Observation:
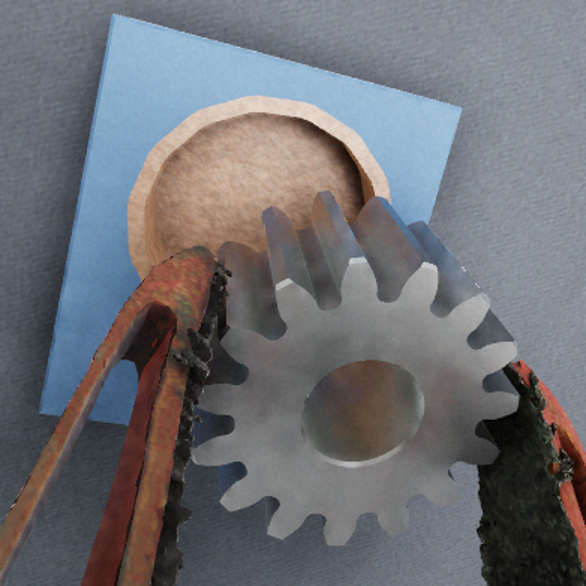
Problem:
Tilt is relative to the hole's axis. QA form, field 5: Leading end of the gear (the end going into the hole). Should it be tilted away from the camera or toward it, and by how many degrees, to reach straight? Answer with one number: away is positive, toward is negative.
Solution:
6°

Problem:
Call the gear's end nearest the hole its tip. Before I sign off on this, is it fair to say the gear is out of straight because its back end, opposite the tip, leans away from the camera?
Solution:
Yes

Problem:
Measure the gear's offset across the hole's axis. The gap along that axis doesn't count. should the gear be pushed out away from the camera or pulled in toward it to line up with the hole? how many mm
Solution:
pulled in toward the camera, 11 mm

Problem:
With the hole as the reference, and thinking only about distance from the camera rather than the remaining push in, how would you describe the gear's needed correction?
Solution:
Closer to the camera

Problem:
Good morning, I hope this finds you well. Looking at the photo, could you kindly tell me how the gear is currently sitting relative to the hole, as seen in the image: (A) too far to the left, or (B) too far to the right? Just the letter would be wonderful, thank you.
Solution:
B

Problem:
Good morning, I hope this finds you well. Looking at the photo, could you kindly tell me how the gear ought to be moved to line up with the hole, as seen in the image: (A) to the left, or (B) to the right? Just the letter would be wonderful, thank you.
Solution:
A

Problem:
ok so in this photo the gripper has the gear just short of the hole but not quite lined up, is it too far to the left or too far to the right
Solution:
too far to the right
